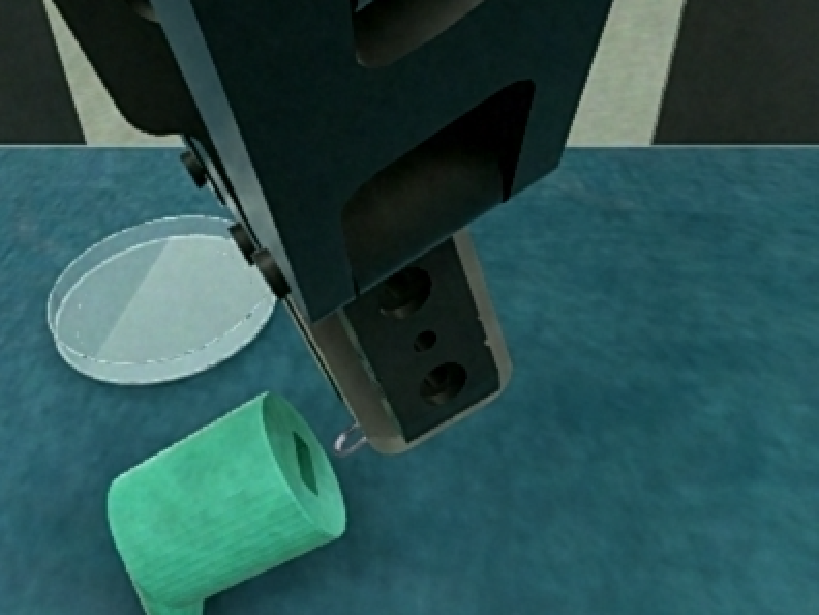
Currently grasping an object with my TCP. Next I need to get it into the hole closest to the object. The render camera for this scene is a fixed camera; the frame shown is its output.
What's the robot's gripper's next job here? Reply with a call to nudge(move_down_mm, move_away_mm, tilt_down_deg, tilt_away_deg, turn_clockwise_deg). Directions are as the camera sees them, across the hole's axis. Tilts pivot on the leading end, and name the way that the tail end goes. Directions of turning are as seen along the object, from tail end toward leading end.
nudge(-0.7, 4.6, 12, -7, -21)
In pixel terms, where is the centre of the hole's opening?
(305, 463)
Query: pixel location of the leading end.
(334, 453)
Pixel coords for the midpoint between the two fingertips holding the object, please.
(404, 354)
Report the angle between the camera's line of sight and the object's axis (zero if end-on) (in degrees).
82°
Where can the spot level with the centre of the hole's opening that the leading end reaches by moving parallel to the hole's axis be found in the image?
(299, 470)
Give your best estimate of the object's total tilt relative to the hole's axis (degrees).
14°
